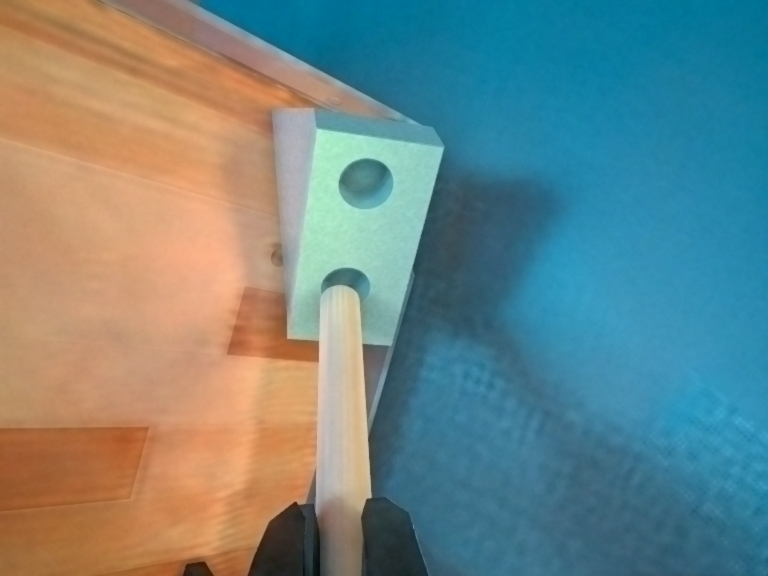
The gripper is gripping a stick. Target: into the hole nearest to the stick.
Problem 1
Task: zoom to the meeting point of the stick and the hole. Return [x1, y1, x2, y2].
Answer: [240, 250, 430, 440]
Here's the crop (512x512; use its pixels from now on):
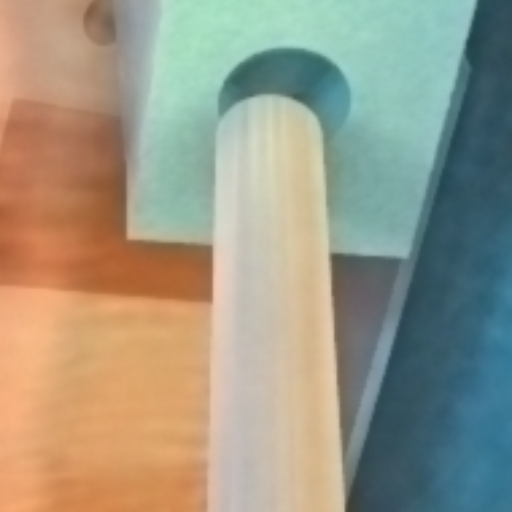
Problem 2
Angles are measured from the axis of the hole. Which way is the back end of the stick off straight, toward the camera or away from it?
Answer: Away from the camera, by 4°.
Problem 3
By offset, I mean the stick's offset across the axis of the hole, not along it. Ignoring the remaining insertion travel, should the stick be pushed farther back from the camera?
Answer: No.
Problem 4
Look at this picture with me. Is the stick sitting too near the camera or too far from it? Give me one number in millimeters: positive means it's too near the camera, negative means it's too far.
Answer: -3.7 mm
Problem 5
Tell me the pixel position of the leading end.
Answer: (269, 134)
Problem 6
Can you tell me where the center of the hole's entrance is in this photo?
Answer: (284, 103)
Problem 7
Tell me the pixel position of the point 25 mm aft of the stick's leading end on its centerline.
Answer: (269, 256)
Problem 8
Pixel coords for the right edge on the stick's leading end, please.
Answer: (321, 130)
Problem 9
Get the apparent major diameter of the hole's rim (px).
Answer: 134
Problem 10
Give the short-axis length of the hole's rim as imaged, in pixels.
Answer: 109
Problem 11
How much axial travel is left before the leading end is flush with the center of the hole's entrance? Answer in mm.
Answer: 1.8 mm
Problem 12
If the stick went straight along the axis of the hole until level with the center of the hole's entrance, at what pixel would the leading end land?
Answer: (268, 127)
